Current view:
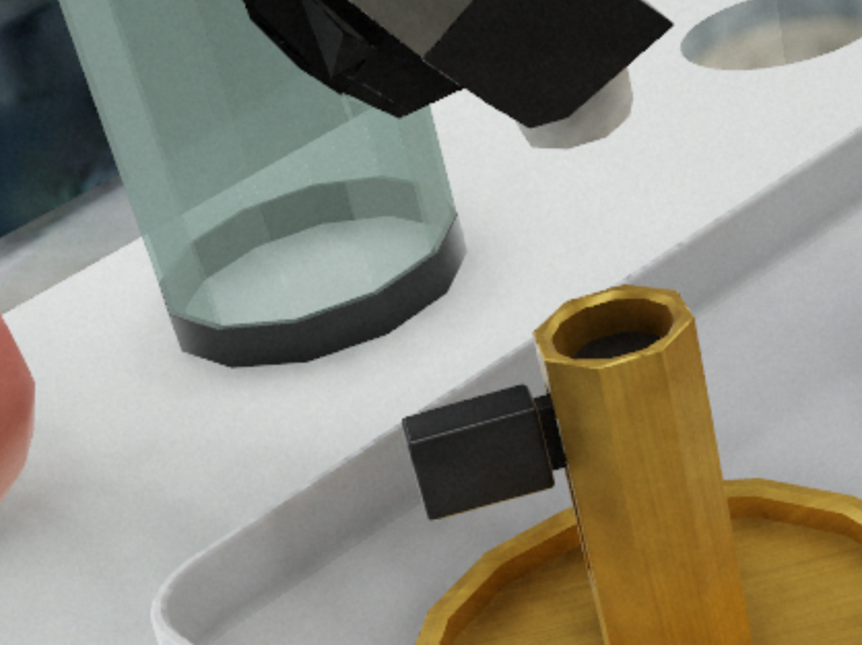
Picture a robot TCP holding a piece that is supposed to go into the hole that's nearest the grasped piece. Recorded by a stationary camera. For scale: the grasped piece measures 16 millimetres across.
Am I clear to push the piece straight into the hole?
No. Move the piece 2 mm away from the camera. Then slide it straight in.
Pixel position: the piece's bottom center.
(576, 126)
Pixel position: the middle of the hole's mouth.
(611, 323)
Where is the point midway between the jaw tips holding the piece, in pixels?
(598, 45)
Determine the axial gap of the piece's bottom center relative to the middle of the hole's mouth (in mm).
34 mm
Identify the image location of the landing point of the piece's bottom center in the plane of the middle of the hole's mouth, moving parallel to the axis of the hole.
(617, 329)
